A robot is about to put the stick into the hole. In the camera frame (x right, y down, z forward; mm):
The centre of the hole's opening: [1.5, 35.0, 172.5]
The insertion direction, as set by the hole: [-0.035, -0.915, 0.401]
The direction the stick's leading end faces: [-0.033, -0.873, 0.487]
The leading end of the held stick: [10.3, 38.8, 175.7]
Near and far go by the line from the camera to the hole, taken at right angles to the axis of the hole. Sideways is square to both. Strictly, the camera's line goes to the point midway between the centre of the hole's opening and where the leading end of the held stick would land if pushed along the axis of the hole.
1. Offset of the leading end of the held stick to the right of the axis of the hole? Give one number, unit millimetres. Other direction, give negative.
8.5
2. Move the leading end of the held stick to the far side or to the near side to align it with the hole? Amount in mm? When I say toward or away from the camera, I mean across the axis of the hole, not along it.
4.9 mm to the near side
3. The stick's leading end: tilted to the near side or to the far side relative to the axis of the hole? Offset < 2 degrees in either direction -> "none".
far side
